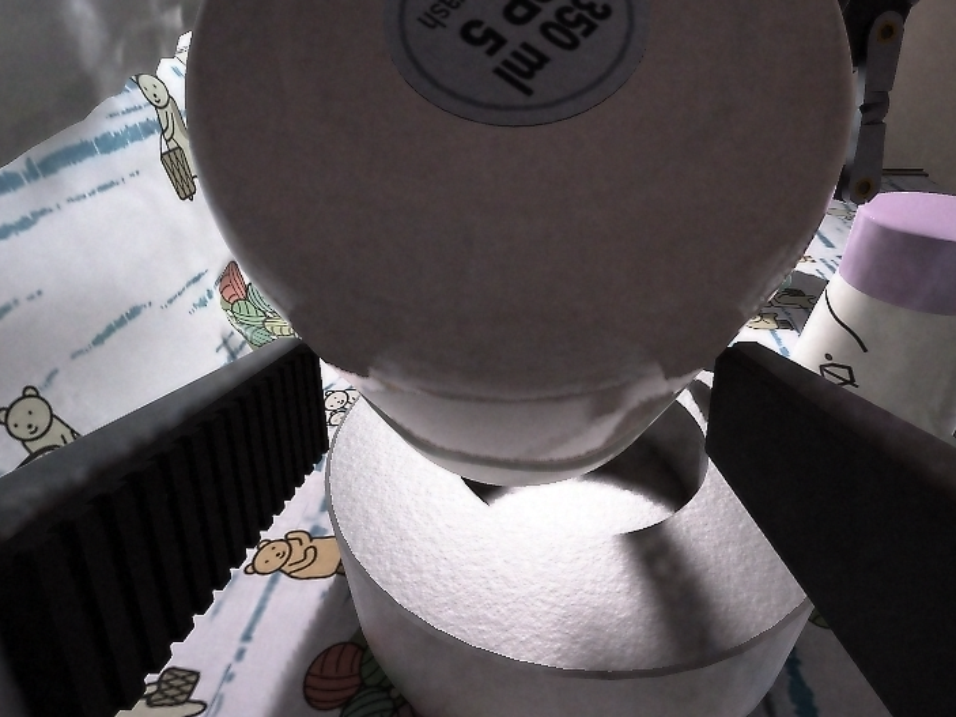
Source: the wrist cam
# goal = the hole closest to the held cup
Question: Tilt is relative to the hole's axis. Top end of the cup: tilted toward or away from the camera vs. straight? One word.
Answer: toward

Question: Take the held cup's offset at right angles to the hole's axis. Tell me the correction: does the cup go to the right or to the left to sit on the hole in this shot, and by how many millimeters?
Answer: To the right, 19.1 millimeters

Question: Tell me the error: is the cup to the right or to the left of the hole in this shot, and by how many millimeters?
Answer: To the left, 19.1 millimeters

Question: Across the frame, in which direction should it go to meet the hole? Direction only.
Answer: right

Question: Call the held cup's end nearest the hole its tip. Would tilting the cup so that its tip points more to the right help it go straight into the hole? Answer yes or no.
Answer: yes

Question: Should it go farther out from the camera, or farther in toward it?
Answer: Farther out from the camera, 20.2 mm.
